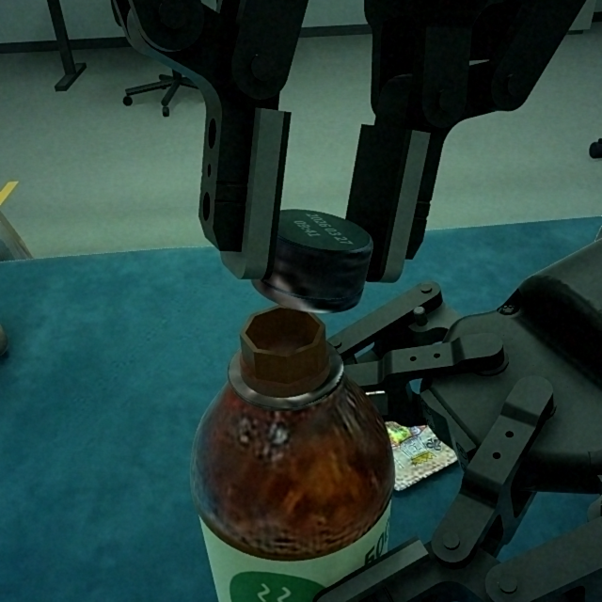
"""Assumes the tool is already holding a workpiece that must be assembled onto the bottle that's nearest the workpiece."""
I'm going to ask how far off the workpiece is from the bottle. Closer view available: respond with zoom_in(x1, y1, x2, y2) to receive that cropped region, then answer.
zoom_in(200, 200, 430, 430)
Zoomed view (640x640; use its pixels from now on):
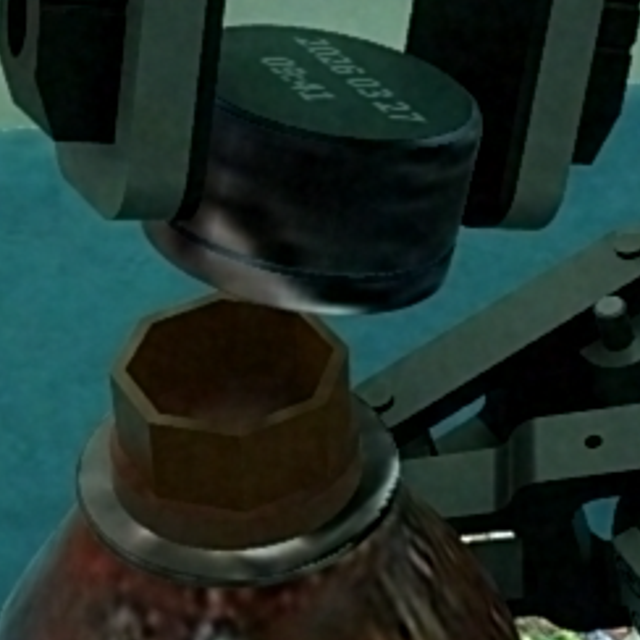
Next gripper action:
Swing the workpiece's back end 12° left and 7° to the near side, pivoting on its lower end. Move the workpiece 6.8 mm left and 2.0 mm to the far side. Then push it straight on.
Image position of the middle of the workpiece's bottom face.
(294, 238)
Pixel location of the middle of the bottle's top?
(228, 358)
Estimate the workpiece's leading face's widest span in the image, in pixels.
314 px
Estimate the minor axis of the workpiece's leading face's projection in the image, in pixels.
134 px
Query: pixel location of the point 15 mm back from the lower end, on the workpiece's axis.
(326, 85)
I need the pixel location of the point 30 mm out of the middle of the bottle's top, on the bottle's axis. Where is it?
(211, 82)
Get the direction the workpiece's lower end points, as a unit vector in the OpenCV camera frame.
[-0.18, 0.88, 0.45]
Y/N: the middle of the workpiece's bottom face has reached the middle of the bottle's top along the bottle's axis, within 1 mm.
no
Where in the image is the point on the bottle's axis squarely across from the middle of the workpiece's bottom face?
(220, 229)
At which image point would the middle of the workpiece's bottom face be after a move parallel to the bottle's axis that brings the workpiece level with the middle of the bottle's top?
(299, 367)
